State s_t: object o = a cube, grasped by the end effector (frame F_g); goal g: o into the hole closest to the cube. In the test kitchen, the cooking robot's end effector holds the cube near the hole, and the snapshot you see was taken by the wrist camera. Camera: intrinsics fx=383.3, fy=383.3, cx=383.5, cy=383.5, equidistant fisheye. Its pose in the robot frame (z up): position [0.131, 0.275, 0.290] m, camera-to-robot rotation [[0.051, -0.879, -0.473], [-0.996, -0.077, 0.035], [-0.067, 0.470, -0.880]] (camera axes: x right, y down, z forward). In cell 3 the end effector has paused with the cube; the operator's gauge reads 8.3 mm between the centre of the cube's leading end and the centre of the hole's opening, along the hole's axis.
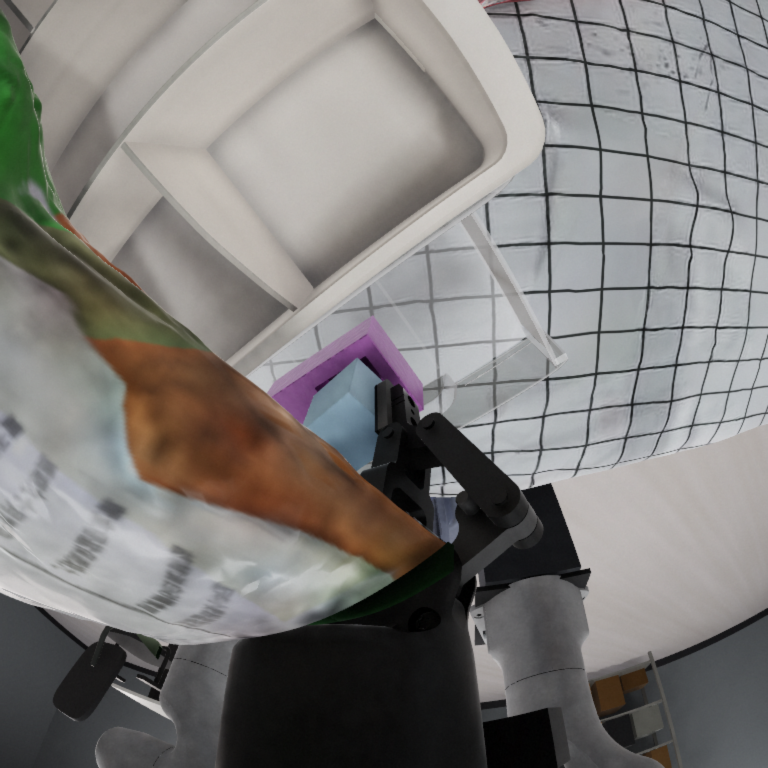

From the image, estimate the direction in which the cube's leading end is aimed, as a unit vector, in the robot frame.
[0.03, 0.02, -1.00]
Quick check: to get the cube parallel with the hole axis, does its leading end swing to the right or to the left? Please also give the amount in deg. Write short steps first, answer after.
Leading end at (357, 397)
30 mm back along its center line: (351, 430)
If it were straight, that would be at (349, 429)
The difference has a component of 1.6 px to the right
At about 2.08 px/mm, that's 1.6 / 2.08 = 0.8 mm
Its rear end leans asin(0.8 / 30) = 2° that way, so its leading end points to the left
Final answer: 2° right
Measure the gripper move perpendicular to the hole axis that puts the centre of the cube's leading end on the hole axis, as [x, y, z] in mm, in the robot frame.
[-4.1, 0.6, 0.0]
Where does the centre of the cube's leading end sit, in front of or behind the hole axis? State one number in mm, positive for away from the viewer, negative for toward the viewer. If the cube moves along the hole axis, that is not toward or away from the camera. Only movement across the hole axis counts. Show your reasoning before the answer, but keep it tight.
Leading end at (357, 397), hole at (358, 396)
Gap along the axis ≈ 8.3 mm
Pushed straight in, it lands at (359, 390)
Its miss has a component of 6.2 px toward the viewer
Scale that way ≈ 1.52 px/mm
Offset = 6.2 / 1.52 = 4.1 mm
Final answer: -4.1
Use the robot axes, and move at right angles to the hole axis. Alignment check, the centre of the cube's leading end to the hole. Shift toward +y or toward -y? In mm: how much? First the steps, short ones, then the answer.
Move to the right ≈ 0.2 mm, along [-0.19, -0.98, 0.00]
Move away from the viewer ≈ 4.1 mm, along [-0.98, 0.19, 0.00]
y: 0.2 × -0.98 + 4.1 × 0.19 = 0.6 mm
Final answer: 0.6 mm +y
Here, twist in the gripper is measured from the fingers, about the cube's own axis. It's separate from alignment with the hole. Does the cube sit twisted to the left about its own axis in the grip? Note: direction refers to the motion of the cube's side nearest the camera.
yes
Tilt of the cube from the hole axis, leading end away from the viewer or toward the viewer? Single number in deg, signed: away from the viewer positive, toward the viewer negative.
-1
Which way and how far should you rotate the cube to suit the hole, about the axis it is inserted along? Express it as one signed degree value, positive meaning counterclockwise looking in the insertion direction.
-9°
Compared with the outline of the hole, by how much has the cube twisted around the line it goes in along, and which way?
Anticlockwise, 9°.
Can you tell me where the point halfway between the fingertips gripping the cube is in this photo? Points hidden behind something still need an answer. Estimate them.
(361, 418)
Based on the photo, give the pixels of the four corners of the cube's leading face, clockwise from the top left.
(313, 395), (357, 356), (403, 399), (358, 433)
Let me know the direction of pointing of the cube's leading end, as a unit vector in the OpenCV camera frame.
[0.05, -0.50, 0.87]
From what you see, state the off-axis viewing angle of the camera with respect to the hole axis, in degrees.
31
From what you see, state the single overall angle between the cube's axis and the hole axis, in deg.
2
